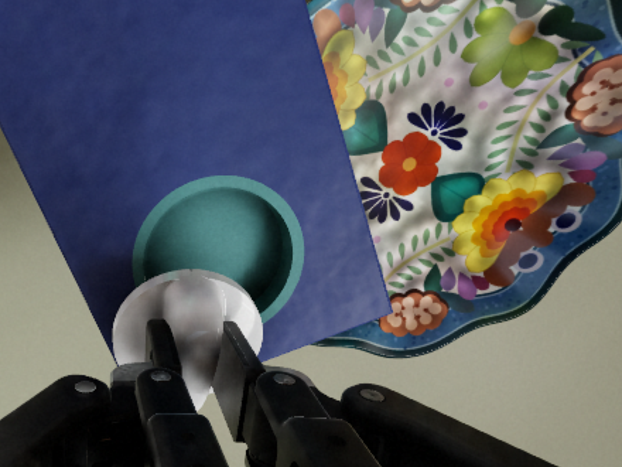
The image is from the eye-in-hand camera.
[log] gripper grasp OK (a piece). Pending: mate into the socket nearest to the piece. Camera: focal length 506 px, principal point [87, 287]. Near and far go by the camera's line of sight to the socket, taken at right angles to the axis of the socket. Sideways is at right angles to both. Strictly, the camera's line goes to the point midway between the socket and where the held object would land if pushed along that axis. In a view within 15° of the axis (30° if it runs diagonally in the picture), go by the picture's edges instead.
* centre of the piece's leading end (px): [184, 333]
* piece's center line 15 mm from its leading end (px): [192, 359]
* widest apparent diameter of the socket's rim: 152 px
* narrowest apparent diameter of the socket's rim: 139 px
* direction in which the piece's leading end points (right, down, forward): [0.01, -0.50, 0.87]
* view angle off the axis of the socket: 20.9°
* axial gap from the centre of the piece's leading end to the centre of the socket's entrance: 9.2 mm
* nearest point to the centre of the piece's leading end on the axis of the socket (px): [223, 269]
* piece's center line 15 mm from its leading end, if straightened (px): [192, 352]
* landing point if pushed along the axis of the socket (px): [180, 322]
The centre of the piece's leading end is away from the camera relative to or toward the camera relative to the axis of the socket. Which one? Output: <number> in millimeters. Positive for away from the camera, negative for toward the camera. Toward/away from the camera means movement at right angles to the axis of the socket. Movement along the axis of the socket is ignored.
14.4
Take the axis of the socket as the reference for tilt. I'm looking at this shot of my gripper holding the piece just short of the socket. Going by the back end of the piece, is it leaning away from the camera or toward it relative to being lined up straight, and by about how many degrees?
Away from the camera, 9.4°
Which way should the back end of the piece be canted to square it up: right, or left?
It should be canted right.
